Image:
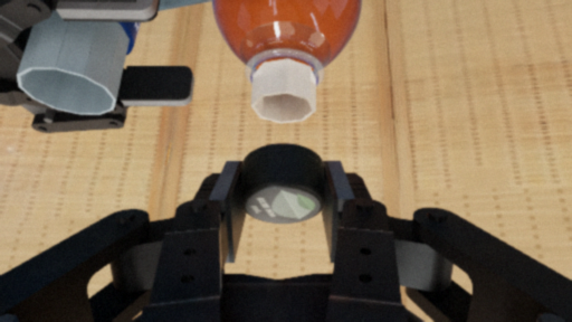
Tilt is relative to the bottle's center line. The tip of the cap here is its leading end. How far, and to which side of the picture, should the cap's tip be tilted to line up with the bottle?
2° to the right
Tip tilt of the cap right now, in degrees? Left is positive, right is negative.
+2°
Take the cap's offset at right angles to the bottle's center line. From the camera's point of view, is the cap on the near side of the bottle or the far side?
The far side.
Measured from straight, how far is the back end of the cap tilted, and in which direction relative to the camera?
12°, toward the camera
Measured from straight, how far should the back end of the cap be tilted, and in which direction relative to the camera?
12°, away from the camera
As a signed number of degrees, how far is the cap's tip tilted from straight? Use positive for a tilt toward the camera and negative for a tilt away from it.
-12°
